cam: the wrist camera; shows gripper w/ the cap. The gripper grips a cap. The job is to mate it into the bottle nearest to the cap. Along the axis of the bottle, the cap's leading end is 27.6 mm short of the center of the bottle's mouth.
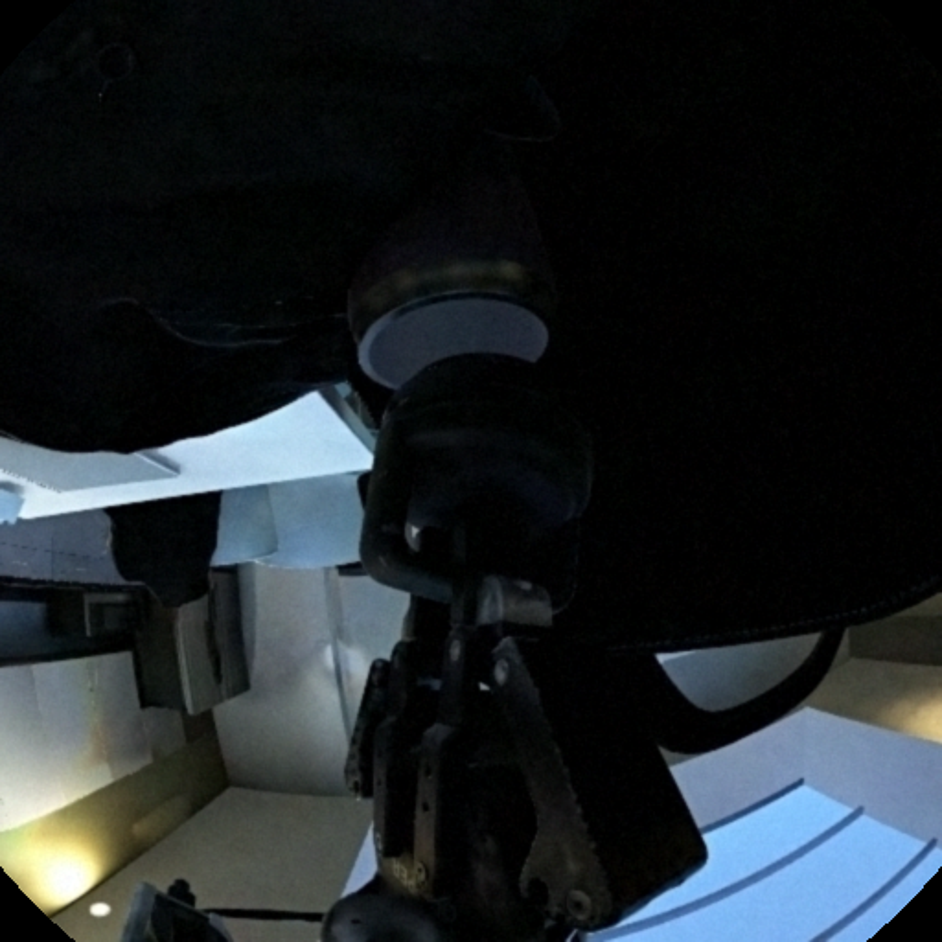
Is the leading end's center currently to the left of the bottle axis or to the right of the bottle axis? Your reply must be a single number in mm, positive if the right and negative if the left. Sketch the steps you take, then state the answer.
Leading end at [488, 422], bottle at [458, 353]
Gap along the axis ≈ 27.6 mm
Pushed straight in, it lands at [478, 359]
Its miss has a component of 18.7 px to the right
Scale that way ≈ 2.53 px/mm
Offset = 18.7 / 2.53 = 7.4 mm
=> 7.4
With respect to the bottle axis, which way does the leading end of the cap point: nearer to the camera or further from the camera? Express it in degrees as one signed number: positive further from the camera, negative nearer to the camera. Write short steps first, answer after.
If it were straight, the cap would be seen about 70° from end-on
It's seen about 50° from end-on
Its rear end leans 70 - 50 = 20° nearer to the camera, so its leading end points further from the camera
=> 20
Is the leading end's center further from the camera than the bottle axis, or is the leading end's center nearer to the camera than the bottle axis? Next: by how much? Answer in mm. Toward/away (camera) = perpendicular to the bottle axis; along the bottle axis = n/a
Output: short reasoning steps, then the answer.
Leading end at [488, 422], bottle at [458, 353]
Gap along the axis ≈ 27.6 mm
Pushed straight in, it lands at [478, 359]
Its miss has a component of 9.0 px further from the camera
Scale that way ≈ 1.21 px/mm
Offset = 9.0 / 1.21 = 7.4 mm
=> Further, 7.4 mm
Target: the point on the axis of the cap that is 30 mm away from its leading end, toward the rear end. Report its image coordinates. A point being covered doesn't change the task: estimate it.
[481, 489]
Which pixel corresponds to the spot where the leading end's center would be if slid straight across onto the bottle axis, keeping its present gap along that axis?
[467, 418]
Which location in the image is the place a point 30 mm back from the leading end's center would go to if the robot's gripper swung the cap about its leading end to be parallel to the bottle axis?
[499, 499]
